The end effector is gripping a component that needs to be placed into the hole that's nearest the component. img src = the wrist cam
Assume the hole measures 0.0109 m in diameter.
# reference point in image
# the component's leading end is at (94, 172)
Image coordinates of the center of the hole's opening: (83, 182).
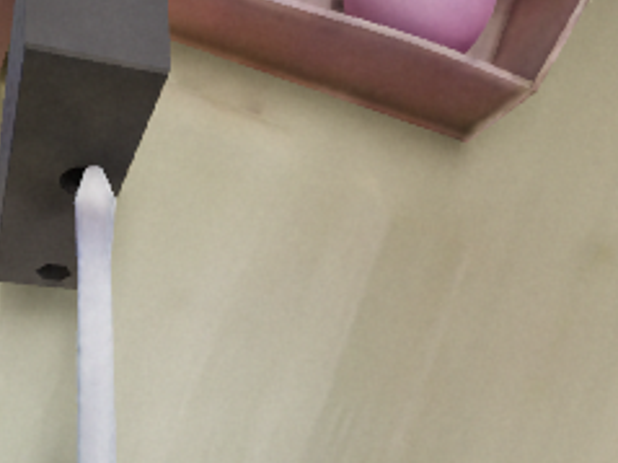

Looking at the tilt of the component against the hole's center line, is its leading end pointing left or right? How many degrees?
0°

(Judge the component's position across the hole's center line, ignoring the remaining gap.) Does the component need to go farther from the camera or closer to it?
Farther from the camera, by 6.8 mm.

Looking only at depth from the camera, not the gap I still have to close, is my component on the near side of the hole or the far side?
It's on the near side.

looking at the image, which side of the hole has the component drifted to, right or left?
right

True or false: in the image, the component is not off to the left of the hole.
True

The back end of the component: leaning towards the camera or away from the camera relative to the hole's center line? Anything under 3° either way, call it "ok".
Towards
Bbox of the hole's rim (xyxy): [59, 166, 106, 196]
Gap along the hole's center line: 2.4 mm
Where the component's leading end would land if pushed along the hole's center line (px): (94, 162)
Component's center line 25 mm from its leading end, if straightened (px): (94, 276)
